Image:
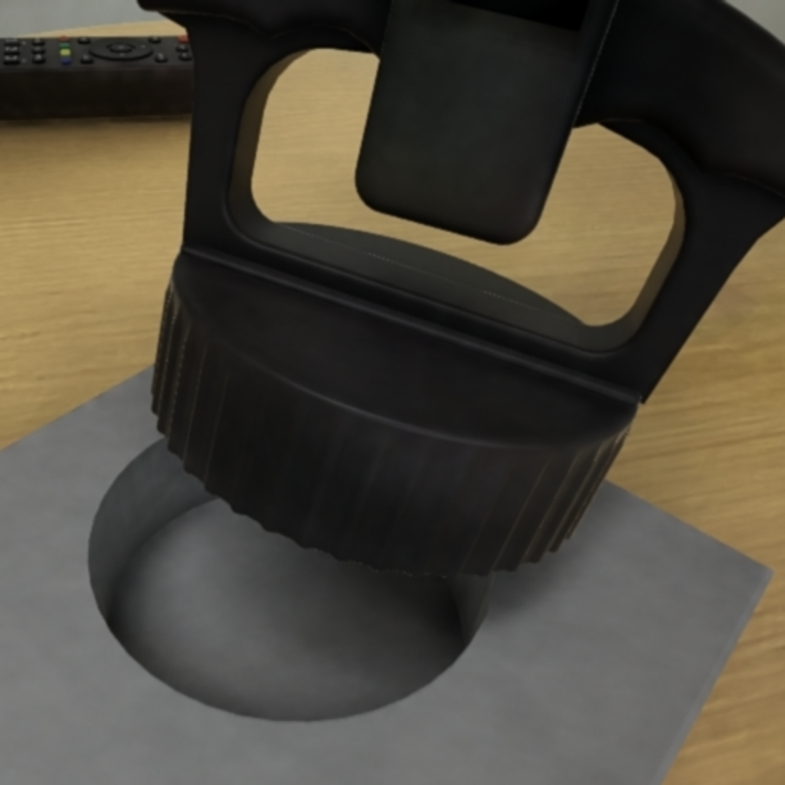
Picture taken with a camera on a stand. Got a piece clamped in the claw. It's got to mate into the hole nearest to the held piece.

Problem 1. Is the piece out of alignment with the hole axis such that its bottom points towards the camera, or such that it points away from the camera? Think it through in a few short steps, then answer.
If it were straight, the piece would be seen about 49° from end-on
It's seen about 61° from end-on
Its tail end leans 61 - 49 = 12° away from the camera, so its bottom points towards the camera
Final answer: towards

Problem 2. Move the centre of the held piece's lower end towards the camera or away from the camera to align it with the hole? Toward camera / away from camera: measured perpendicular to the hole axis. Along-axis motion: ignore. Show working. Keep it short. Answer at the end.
Bottom at [369, 429], hole at [294, 535]
Gap along the axis ≈ 23.6 mm
Pushed straight in, it lands at [353, 526]
Its miss has a component of 17.1 px away from the camera
Scale that way ≈ 4.21 px/mm
Offset = 17.1 / 4.21 = 4.1 mm
Final answer: towards

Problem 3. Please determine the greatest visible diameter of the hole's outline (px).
407 px

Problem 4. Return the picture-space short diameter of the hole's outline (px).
313 px

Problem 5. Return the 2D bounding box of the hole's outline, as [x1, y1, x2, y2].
[88, 406, 495, 720]

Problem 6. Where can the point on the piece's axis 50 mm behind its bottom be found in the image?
[485, 85]

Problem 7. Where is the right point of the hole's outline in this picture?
[495, 561]

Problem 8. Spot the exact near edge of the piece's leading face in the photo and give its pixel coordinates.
[369, 573]

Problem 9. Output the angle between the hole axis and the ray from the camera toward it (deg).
40 deg

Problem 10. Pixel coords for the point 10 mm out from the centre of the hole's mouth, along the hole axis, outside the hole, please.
[297, 497]

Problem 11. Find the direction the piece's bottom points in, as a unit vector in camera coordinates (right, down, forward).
[-0.23, 0.79, 0.57]

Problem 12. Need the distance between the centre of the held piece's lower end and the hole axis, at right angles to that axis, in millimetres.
11.0 mm
